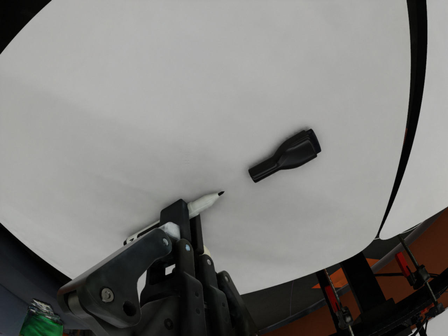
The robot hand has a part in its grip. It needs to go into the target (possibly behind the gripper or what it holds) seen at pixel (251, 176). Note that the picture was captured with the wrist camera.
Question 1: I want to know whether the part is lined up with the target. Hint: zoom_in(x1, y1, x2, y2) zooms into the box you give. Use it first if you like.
zoom_in(180, 130, 280, 230)
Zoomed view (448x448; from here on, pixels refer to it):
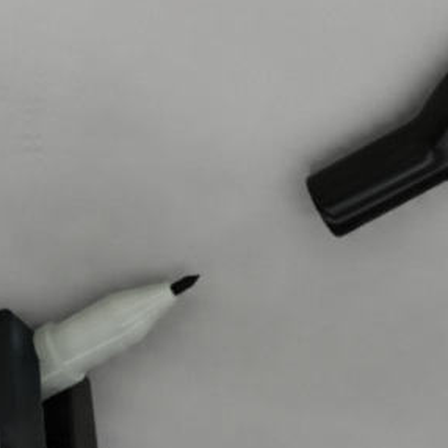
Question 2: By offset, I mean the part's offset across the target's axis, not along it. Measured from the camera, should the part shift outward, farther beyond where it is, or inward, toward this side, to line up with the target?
Inward
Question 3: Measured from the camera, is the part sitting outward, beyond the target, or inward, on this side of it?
Outward
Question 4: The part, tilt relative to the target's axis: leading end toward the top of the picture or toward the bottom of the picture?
Up
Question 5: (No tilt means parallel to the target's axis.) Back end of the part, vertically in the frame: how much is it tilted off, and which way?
2°, down
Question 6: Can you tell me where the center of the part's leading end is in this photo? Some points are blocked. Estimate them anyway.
(200, 274)
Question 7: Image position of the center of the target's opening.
(322, 207)
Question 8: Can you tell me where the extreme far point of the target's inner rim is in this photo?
(326, 205)
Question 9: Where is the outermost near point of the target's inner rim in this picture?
(317, 210)
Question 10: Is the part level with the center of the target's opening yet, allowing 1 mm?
No
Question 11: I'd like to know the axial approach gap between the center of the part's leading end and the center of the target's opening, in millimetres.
21.9
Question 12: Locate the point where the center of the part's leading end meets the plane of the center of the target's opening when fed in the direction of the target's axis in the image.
(326, 207)
